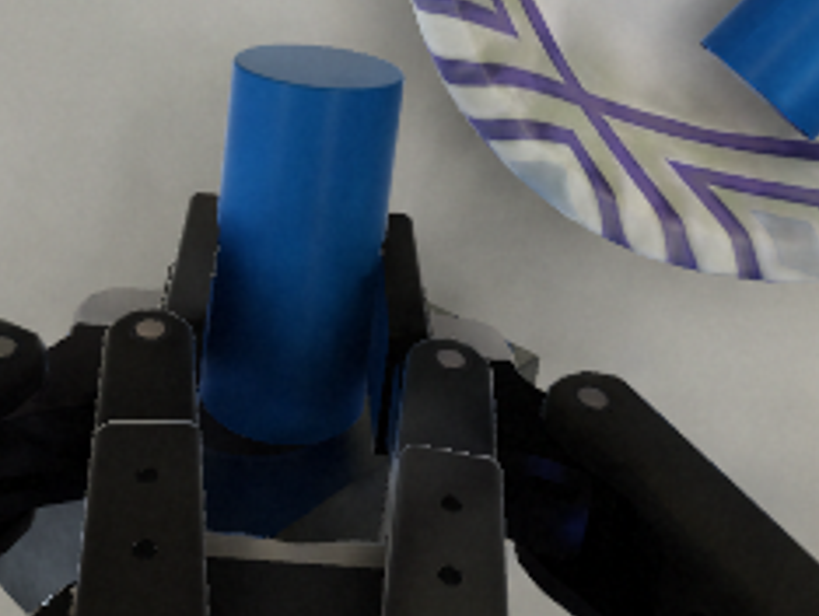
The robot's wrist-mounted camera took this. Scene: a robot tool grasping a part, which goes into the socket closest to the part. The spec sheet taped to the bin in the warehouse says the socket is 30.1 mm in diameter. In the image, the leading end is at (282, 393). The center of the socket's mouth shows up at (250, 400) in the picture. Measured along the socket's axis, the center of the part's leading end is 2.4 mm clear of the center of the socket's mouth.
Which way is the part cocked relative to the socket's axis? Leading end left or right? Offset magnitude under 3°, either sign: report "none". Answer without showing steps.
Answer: none

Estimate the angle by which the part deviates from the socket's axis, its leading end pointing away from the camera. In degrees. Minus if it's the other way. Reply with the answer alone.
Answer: 0.3

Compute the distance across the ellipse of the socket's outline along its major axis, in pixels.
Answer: 170 px

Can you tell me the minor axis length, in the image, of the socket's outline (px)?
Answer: 101 px

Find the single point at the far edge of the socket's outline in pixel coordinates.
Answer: (257, 355)

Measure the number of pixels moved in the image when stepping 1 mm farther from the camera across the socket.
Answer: 3.3

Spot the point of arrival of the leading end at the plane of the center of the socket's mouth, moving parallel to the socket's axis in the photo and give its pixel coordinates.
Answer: (281, 405)

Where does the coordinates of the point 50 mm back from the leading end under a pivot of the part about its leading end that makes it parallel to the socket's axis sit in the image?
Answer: (316, 121)

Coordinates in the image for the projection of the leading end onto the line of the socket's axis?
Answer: (251, 388)

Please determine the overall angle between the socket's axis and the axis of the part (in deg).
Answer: 0.7°
